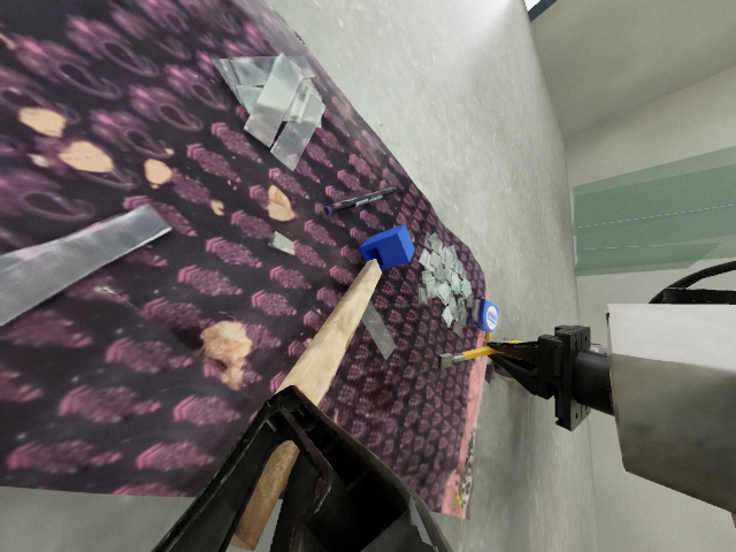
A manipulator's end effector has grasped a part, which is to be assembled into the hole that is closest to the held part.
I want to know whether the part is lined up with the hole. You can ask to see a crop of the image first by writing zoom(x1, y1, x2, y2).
zoom(340, 220, 460, 340)
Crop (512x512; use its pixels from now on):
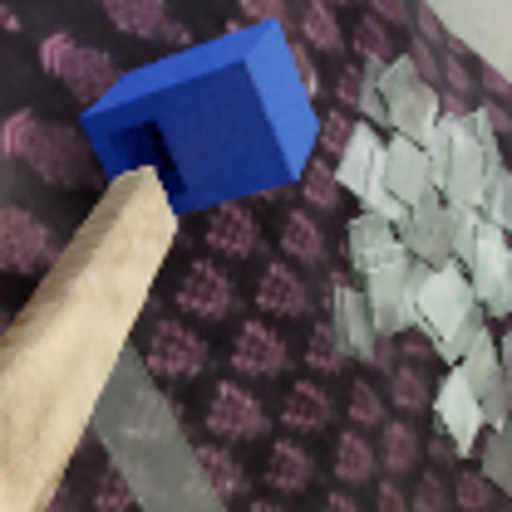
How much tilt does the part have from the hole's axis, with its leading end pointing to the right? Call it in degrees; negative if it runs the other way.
-6
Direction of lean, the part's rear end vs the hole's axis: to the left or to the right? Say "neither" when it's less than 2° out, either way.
right
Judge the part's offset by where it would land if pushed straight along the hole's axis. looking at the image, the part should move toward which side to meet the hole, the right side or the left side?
the left side
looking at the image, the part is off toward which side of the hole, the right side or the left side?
the right side
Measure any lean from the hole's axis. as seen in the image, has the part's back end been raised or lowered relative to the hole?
it's been raised.
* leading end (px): (147, 201)
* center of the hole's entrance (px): (147, 163)
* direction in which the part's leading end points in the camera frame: [0.23, -0.39, 0.89]
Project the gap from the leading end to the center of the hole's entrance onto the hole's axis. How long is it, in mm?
Hard to tell at this size: about 0 to 25 mm. A closer look would help.
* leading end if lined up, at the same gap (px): (127, 189)
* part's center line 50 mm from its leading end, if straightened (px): (81, 293)
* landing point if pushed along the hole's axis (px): (166, 175)
